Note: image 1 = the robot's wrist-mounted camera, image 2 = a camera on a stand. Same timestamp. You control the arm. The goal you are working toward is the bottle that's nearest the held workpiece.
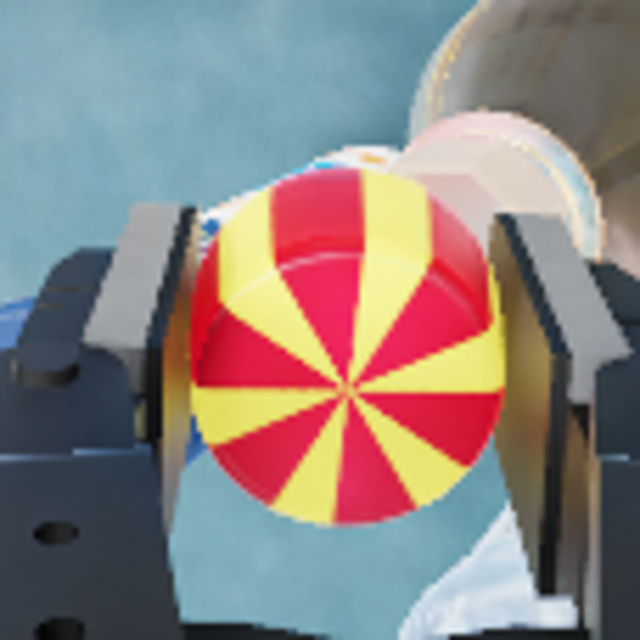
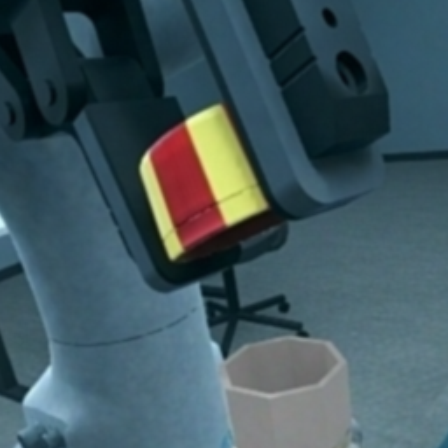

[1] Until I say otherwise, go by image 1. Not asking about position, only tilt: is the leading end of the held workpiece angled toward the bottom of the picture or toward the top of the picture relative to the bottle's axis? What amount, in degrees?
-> Up, 6°
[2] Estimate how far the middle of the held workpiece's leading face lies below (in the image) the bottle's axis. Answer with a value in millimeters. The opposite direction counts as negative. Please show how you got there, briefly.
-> Leading end at (344, 310), bottle at (439, 260)
Gap along the axis ≈ 28.8 mm
Pushed straight on, it lands at (440, 242)
Its miss has a component of 18.1 px toward the top of the picture
Scale that way ≈ 8.01 px/mm
Offset = 18.1 / 8.01 = 2.3 mm
So: -2.3
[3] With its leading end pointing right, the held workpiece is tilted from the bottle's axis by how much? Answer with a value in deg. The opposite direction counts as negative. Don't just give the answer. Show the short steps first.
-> Leading end at (344, 310)
10 mm back along its center line: (346, 352)
If it were straight, that would be at (303, 339)
The difference has a component of 39.2 px right
At about 9.37 px/mm, that's 39.2 / 9.37 = 4.2 mm
Its back end leans asin(4.2 / 10) = 25° that way, so its leading end points left
So: -25
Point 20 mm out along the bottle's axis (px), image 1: (376, 307)
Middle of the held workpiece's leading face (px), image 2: (253, 227)
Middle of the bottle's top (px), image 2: (280, 363)
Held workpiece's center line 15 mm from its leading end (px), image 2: (219, 149)
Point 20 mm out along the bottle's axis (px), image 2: (267, 270)
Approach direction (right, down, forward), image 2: [0.17, 0.89, 0.42]
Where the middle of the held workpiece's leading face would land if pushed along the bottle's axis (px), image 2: (273, 368)
